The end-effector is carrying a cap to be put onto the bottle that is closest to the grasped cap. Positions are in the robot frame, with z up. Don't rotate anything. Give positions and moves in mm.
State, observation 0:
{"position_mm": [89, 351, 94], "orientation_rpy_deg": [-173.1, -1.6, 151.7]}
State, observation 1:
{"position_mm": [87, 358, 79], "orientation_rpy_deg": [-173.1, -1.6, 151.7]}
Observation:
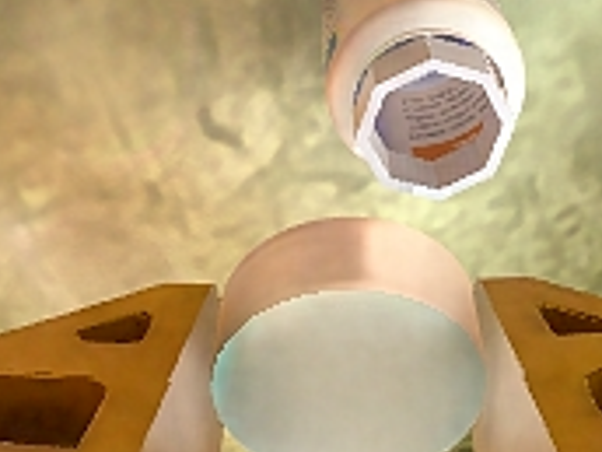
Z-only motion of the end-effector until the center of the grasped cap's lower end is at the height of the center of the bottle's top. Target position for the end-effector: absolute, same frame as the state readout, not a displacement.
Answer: [87, 358, 50]
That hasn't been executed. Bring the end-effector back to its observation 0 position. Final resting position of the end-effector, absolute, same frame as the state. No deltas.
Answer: [89, 351, 94]
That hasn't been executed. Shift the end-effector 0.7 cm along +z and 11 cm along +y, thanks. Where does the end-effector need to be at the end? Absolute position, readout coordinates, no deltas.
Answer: [87, 468, 86]
